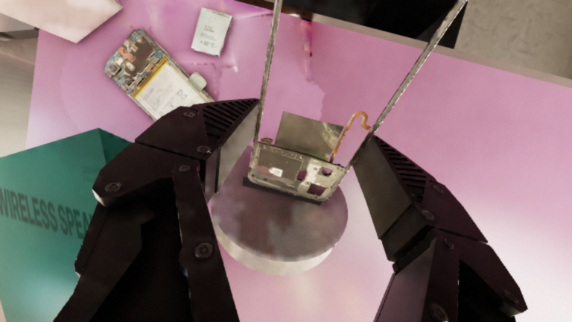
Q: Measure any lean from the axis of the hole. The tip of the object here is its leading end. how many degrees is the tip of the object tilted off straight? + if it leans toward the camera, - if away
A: -4.7°

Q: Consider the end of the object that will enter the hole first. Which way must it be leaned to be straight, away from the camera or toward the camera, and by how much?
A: Toward the camera, 4.7°

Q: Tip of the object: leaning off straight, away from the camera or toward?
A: Away

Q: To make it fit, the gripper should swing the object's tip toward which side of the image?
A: Right

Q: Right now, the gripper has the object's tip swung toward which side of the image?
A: Left

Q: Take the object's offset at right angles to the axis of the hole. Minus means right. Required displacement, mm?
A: 3.9 mm

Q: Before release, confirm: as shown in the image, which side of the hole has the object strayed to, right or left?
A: Right
